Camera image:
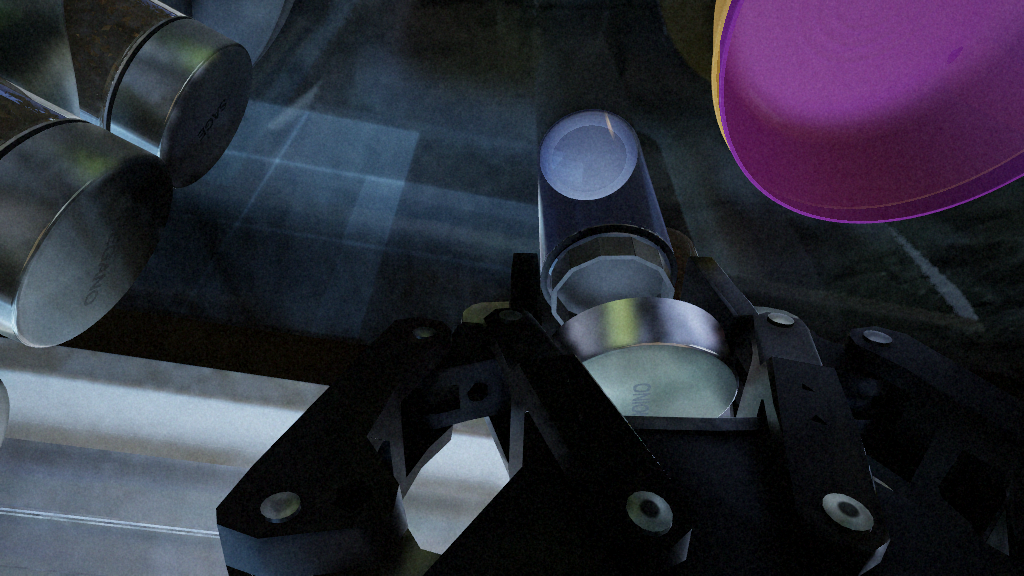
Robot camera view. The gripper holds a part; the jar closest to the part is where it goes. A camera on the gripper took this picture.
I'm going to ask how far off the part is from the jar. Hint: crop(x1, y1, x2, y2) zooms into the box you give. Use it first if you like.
crop(370, 70, 760, 460)
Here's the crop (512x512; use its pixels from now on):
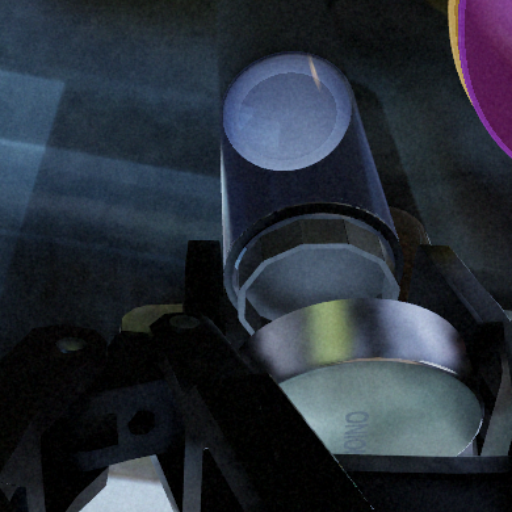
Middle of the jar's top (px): (317, 304)
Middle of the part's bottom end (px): (344, 375)
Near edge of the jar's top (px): (306, 243)
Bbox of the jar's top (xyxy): [238, 243, 398, 357]
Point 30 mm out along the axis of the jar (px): (334, 407)
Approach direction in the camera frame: [0.02, -0.68, 0.74]
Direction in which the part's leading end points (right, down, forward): [0.00, -0.74, 0.68]
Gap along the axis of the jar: 34 mm
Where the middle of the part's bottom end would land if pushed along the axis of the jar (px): (323, 255)

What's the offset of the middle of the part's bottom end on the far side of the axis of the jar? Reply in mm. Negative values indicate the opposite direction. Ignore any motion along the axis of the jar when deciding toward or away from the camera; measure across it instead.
-15

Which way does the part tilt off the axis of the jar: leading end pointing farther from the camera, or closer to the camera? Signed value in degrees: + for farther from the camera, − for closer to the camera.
-5

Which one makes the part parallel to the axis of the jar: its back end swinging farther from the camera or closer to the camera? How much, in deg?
5° closer
